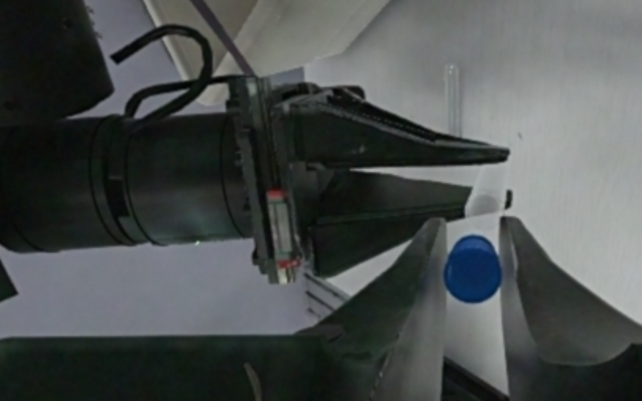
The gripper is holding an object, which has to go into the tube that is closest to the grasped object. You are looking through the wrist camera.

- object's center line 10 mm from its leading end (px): [473, 266]
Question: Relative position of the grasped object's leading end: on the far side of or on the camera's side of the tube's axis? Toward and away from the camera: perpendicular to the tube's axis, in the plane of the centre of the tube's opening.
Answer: far side
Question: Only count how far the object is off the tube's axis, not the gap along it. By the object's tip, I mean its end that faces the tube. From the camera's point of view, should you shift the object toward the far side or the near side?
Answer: The near side
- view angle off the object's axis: 17 degrees
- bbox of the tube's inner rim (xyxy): [466, 193, 503, 229]
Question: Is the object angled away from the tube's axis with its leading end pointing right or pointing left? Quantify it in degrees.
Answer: 3 degrees left
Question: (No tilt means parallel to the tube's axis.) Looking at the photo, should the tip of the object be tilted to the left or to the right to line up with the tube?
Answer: To the right.
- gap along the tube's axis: 35.3 mm
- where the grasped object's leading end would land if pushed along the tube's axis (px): [484, 214]
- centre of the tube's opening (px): [484, 211]
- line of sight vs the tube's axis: 17 degrees
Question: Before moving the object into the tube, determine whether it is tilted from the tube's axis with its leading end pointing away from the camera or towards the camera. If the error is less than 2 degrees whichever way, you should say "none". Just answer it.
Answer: away
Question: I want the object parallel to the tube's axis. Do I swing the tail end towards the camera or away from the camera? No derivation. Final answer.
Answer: away
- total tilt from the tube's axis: 6 degrees
